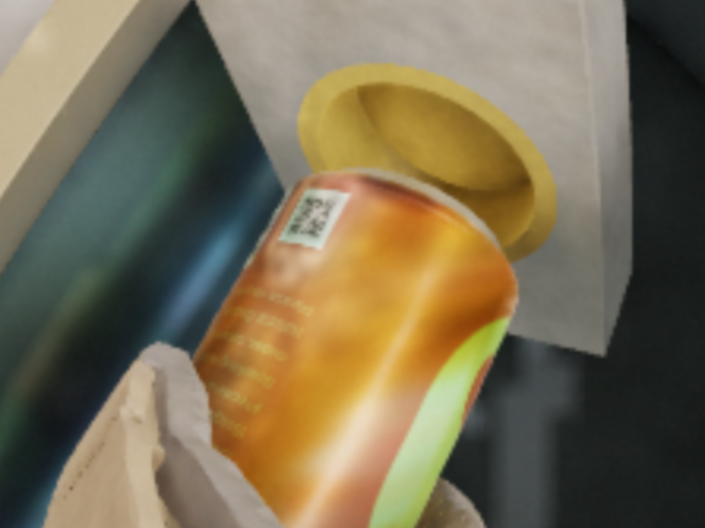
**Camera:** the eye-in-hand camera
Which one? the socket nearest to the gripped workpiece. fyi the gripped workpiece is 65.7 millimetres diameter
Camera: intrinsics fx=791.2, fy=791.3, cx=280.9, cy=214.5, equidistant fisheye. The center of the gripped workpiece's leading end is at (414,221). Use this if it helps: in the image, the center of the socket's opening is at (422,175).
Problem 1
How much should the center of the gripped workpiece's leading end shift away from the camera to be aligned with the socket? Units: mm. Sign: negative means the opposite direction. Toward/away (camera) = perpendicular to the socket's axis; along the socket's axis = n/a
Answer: 7

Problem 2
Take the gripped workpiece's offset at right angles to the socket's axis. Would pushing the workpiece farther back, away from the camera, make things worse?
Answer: No

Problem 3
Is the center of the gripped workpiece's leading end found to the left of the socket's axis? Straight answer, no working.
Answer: no

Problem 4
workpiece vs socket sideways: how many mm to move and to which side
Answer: 4 mm, left

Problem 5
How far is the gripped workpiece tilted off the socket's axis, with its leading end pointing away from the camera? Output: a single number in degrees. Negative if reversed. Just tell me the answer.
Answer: -10.8

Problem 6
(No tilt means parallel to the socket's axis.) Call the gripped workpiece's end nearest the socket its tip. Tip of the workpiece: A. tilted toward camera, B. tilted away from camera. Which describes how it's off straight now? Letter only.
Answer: A
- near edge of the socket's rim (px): (459,103)
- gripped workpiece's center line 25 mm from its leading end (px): (373,304)
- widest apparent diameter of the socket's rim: 235 px
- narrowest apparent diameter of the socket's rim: 143 px
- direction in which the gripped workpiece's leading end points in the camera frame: [0.47, -0.82, 0.32]
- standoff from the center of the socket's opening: 20 mm
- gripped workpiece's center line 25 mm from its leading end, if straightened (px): (374,296)
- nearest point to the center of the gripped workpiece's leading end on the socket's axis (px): (393,227)
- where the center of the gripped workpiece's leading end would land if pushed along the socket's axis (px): (443,168)
